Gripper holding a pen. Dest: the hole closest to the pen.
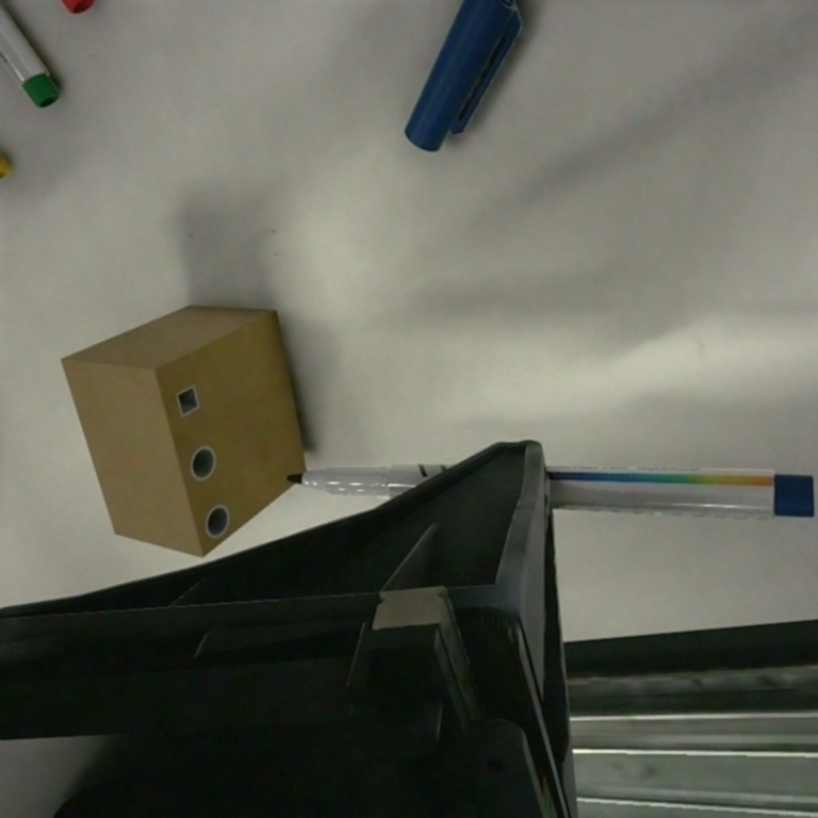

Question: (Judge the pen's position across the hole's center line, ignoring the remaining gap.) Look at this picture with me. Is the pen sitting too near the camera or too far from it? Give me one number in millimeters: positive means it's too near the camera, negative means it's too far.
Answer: +2.2 mm

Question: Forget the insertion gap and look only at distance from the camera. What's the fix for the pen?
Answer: Move it away from the camera.

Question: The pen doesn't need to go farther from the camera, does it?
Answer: Yes, it does.

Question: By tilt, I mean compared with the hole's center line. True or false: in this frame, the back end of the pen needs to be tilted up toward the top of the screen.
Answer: False
